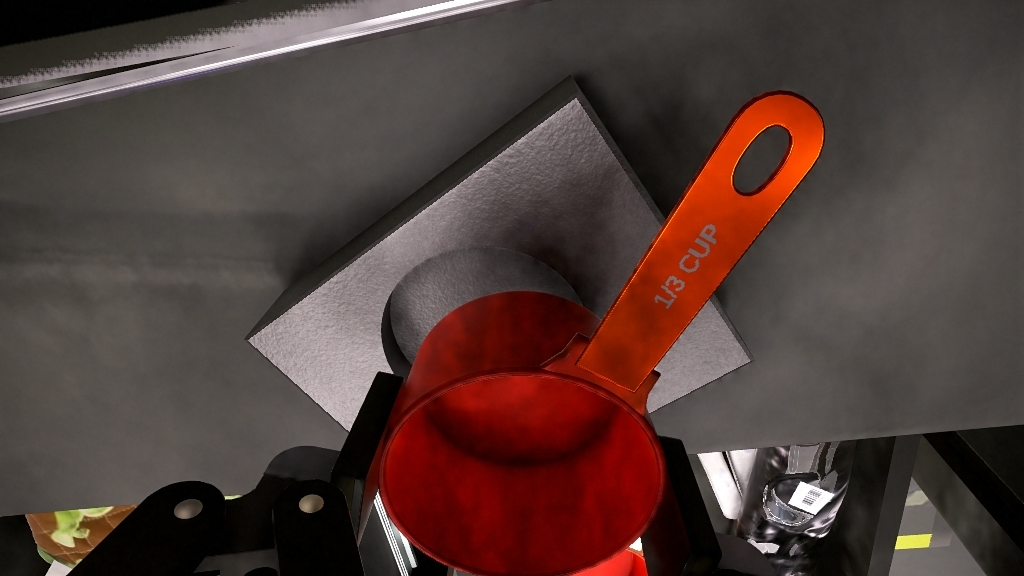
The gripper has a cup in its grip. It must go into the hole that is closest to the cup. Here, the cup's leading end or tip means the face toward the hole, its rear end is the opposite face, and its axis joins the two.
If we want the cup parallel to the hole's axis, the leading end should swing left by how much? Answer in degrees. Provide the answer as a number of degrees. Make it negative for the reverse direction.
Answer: -1

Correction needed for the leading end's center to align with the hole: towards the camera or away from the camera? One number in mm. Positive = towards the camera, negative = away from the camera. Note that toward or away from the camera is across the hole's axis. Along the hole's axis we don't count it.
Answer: +2

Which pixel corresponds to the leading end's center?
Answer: (521, 381)

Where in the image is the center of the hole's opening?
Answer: (485, 342)

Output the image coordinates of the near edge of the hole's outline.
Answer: (491, 246)

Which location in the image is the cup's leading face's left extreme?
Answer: (415, 374)

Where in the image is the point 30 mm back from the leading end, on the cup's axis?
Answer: (521, 457)

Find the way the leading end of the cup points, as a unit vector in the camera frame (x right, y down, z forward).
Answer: [0.01, -0.46, 0.89]

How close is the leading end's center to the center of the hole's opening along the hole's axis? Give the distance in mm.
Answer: 16 mm

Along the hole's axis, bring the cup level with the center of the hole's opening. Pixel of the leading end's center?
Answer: (521, 350)

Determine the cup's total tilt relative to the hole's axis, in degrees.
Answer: 1°
